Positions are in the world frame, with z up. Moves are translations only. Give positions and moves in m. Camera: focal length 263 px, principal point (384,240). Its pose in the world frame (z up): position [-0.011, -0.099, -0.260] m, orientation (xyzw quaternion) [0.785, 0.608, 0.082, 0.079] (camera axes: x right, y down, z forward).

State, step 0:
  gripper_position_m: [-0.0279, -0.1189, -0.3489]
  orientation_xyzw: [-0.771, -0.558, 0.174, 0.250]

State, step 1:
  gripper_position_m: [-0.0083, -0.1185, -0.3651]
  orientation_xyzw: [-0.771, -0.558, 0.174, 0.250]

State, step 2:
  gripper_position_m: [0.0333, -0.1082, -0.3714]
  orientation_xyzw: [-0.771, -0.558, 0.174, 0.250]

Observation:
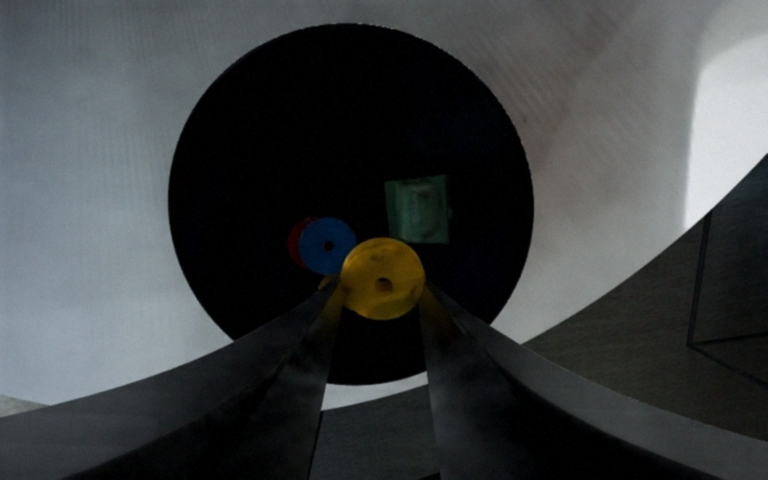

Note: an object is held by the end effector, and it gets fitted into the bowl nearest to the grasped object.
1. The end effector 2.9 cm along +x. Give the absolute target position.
[0.0623, -0.1082, -0.3714]

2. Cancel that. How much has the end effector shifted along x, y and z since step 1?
[0.0416, 0.0103, -0.0063]
